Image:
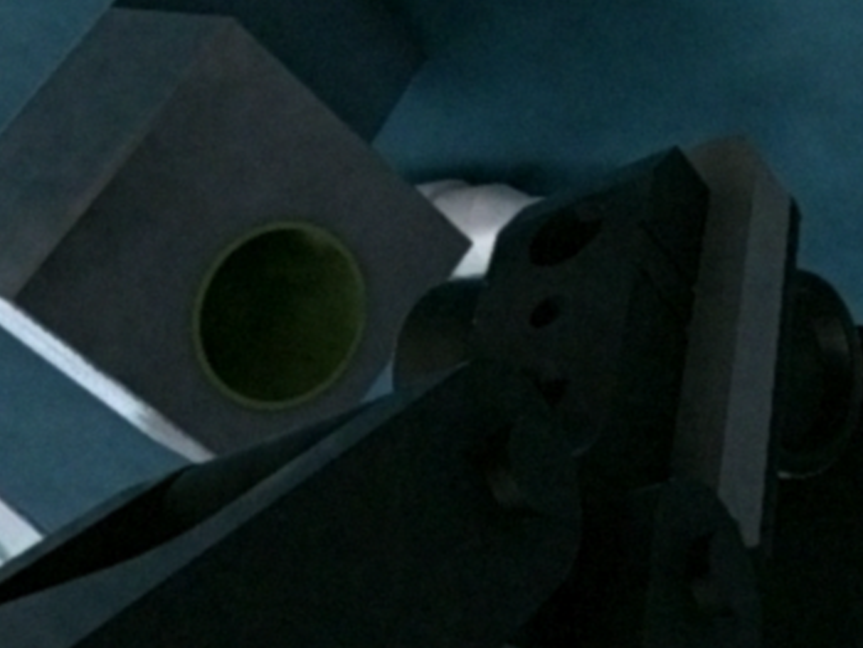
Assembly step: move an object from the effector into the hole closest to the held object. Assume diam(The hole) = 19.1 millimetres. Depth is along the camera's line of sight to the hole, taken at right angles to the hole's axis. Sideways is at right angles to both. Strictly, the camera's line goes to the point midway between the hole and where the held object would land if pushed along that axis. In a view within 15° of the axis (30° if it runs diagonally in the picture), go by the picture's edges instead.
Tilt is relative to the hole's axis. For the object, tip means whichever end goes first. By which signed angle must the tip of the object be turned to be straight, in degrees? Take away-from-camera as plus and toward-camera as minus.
+6°
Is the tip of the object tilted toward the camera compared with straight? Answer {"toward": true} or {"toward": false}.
{"toward": true}
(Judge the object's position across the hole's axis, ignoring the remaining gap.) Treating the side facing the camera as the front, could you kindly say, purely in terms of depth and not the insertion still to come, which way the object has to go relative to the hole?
Toward the back
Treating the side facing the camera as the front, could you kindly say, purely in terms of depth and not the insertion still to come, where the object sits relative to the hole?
In front of it
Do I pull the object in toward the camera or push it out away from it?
Push it out away from the camera, 1.9 mm.
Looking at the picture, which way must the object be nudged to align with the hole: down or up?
Down
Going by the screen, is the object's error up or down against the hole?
The error is up on the screen.
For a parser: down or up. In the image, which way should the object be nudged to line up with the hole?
down
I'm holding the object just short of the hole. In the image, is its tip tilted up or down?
Down
